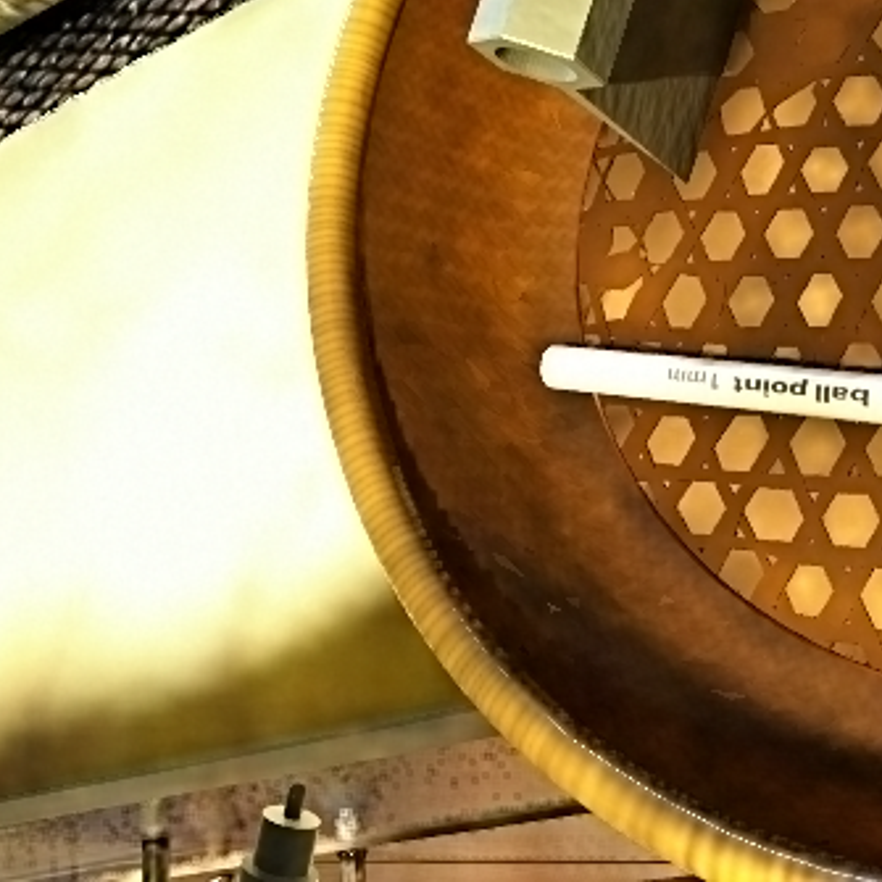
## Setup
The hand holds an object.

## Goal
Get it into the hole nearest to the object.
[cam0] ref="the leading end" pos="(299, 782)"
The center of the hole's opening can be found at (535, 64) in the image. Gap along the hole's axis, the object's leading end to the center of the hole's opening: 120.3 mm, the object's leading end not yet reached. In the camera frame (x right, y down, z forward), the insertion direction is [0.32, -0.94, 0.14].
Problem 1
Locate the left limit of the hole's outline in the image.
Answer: (494, 50)
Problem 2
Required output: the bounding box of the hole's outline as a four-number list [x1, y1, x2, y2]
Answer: [494, 47, 577, 81]
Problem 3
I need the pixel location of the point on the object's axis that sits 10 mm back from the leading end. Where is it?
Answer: (284, 846)
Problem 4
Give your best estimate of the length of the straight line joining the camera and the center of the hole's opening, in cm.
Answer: 26.6 cm
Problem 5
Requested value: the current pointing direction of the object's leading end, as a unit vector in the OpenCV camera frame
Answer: [0.22, -0.98, 0.04]
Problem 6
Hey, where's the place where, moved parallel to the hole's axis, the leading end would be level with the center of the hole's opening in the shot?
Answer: (540, 60)
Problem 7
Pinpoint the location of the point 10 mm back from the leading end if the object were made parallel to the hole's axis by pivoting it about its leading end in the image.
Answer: (277, 846)
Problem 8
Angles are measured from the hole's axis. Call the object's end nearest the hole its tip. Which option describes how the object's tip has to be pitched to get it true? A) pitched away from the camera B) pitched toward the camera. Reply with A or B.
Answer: A
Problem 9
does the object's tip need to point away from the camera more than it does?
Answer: yes
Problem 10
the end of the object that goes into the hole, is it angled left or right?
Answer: left
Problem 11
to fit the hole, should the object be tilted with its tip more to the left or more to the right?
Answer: right
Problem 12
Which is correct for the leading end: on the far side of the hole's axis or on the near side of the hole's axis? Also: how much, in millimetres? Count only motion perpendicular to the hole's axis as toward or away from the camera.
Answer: near side, 3.9 mm
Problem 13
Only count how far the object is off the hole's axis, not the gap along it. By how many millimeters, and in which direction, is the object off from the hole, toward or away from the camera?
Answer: 3.9 mm toward the camera
